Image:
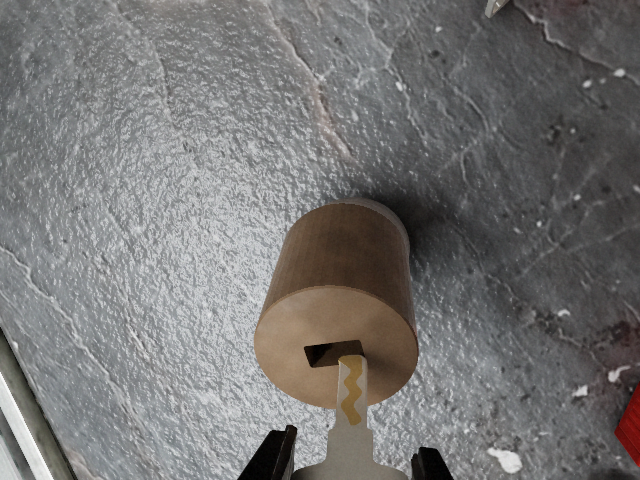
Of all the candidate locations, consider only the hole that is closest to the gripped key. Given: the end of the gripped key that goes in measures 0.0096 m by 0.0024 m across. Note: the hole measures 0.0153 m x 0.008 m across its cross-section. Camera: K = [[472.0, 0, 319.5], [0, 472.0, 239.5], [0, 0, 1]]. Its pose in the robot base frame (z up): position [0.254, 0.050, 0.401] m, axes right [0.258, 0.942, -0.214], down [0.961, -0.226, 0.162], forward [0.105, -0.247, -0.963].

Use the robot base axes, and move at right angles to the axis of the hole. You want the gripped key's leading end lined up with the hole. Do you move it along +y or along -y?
-y
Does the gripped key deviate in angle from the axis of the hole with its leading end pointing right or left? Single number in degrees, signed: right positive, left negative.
-0.4
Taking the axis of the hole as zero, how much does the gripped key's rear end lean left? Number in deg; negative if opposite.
-0.4
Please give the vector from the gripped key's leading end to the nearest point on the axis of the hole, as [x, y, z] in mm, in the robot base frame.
[-1.3, -4.6, 0.5]
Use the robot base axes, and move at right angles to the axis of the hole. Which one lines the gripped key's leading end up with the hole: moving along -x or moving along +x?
-x
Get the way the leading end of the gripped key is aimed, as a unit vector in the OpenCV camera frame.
[0.09, -0.50, 0.86]
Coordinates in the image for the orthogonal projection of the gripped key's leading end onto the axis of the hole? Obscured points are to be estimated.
[334, 356]
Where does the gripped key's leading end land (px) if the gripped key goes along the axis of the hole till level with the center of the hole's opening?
[353, 354]
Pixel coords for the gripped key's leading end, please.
[352, 357]
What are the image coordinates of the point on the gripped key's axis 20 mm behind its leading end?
[350, 421]
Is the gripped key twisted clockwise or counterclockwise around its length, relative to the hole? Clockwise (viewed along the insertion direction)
clockwise
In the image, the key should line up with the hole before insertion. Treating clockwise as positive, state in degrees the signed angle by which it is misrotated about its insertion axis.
+7.8°
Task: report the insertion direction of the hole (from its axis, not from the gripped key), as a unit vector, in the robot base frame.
[-0.37, 0.00, -0.93]
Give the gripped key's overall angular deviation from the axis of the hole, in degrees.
0.5
